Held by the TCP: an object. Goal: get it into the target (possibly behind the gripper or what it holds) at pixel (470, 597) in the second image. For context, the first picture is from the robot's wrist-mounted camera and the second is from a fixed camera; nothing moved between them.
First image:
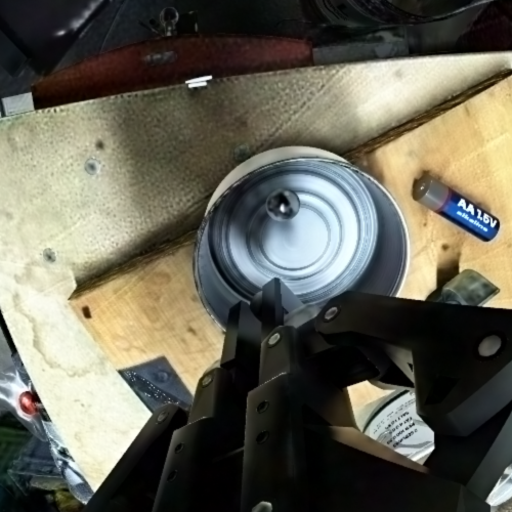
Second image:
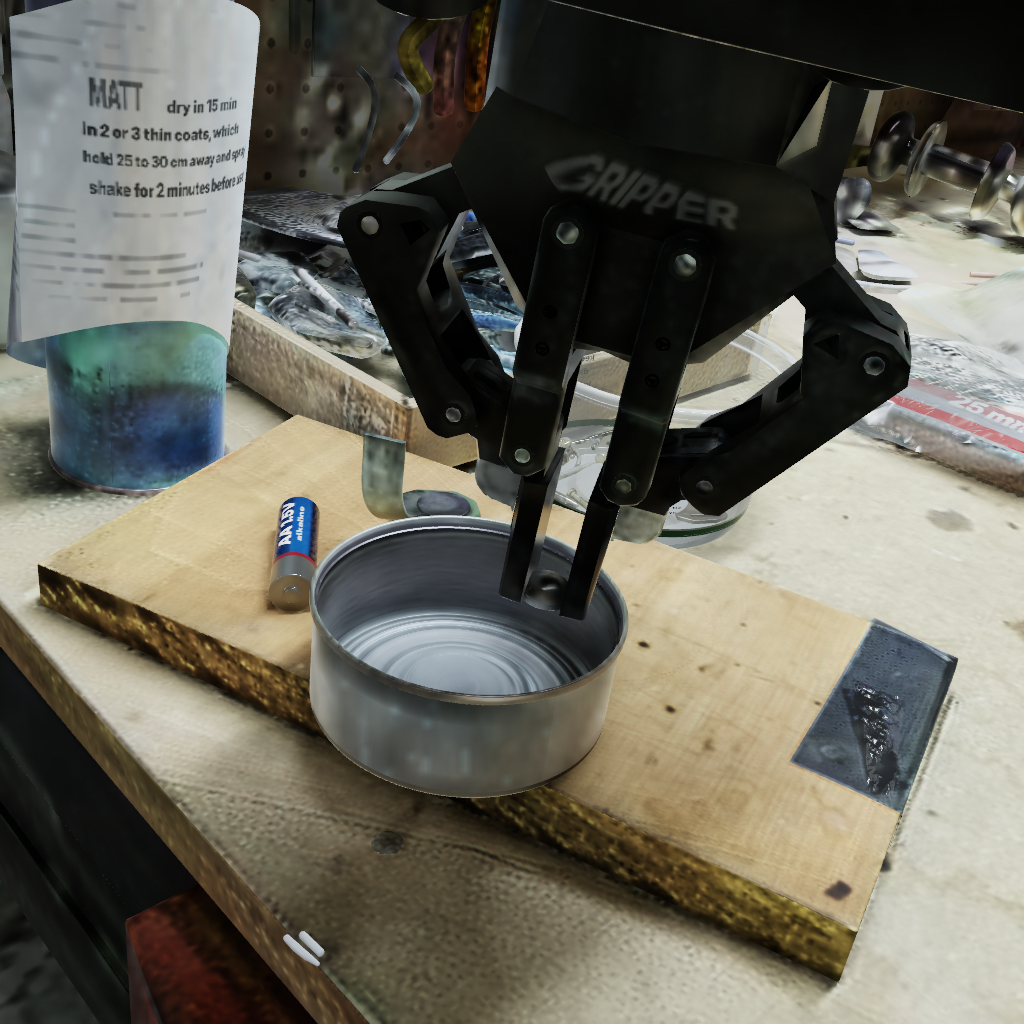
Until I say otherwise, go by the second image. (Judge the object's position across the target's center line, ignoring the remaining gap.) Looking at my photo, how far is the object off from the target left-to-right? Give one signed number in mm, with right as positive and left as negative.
+19.5 mm

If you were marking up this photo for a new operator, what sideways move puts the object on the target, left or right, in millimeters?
Left, 19.5 mm

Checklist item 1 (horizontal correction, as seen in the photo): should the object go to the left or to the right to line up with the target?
Left

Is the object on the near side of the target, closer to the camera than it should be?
Yes

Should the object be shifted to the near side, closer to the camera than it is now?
No

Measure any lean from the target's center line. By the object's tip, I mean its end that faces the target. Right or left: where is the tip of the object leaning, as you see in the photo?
left

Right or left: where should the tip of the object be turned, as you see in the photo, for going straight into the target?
right

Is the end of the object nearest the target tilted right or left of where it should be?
left

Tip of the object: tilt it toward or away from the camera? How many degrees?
Toward, 2.6°

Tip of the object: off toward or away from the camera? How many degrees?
Away, 2.6°

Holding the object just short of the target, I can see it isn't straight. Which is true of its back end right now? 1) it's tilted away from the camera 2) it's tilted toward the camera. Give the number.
2
